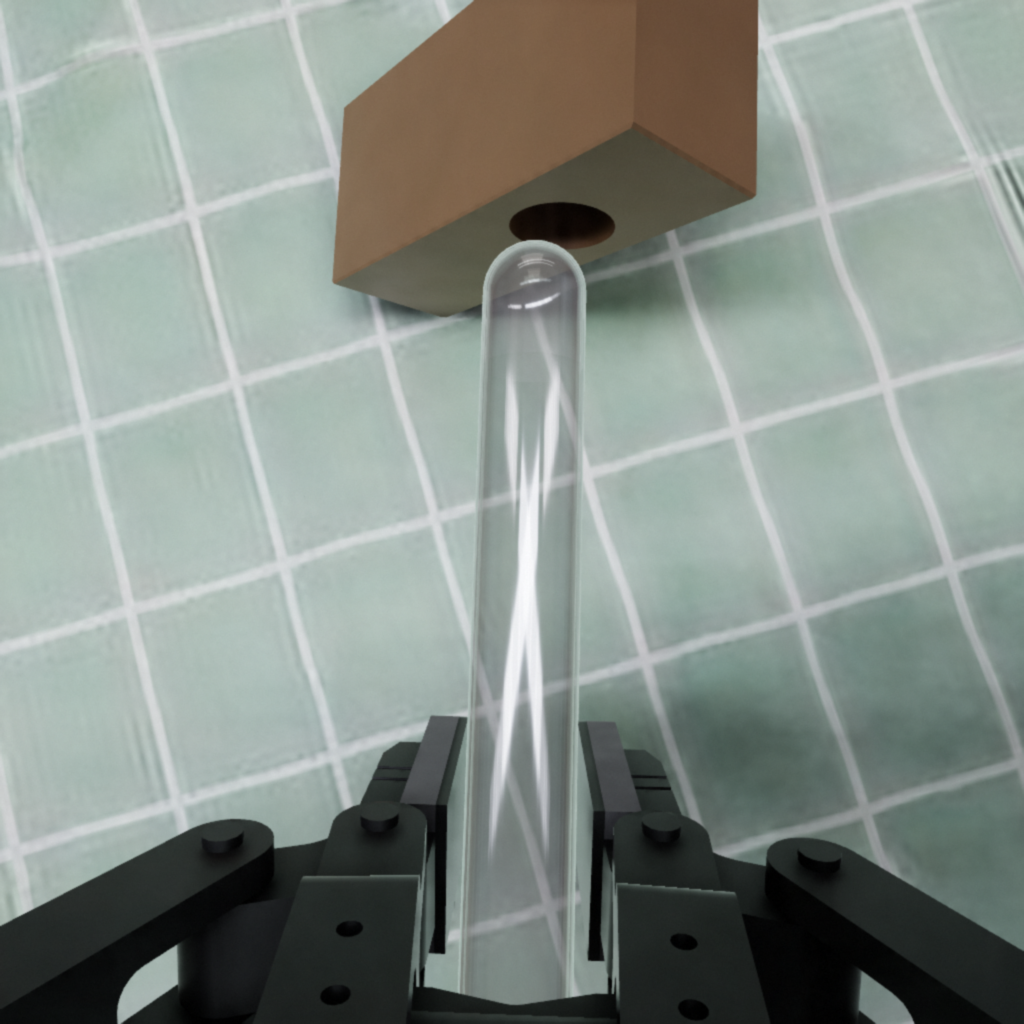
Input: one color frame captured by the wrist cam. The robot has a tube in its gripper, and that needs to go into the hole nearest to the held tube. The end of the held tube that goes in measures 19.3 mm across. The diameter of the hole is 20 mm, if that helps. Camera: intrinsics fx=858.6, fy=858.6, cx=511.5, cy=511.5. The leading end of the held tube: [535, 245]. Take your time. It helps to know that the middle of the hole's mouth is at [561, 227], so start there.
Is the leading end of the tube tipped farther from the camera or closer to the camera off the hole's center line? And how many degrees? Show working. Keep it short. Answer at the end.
If it were straight, the tube would be seen about 66° from end-on
It's seen about 65° from end-on
Its tail end leans 66 - 65 = 1° closer to the camera, so its leading end points farther from the camera
=> farther, 1°
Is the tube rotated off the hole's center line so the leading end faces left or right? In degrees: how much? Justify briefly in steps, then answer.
Leading end at [535, 245]
50 mm back along its center line: [528, 506]
If it were straight, that would be at [525, 507]
The difference has a component of 3.7 px right
At about 5.5 px/mm, that's 3.7 / 5.5 = 0.7 mm
Its tail end leans asin(0.7 / 50) = 1° that way, so its leading end points left
=> left, 1°
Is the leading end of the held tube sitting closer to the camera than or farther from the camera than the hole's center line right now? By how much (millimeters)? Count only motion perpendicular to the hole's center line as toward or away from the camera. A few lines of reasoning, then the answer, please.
Leading end at [535, 245], hole at [561, 227]
Gap along the axis ≈ 3.8 mm
Pushed straight in, it lands at [536, 226]
Its miss has a component of 0.4 px closer to the camera
Scale that way ≈ 2.34 px/mm
Offset = 0.4 / 2.34 = 0.2 mm
=> closer, 0.2 mm
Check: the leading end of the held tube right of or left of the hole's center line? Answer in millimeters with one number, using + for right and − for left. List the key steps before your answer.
Leading end at [535, 245], hole at [561, 227]
Gap along the axis ≈ 3.8 mm
Pushed straight in, it lands at [536, 226]
Its miss has a component of 25.4 px left
Scale that way ≈ 5.27 px/mm
Offset = 25.4 / 5.27 = 4.8 mm
=> -4.8
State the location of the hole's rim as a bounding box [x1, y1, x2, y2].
[509, 202, 615, 249]
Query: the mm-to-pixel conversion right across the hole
5.3
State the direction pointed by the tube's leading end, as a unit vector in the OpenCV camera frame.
[0.03, -0.99, 0.14]
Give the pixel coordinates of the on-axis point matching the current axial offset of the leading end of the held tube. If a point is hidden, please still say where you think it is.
[561, 246]
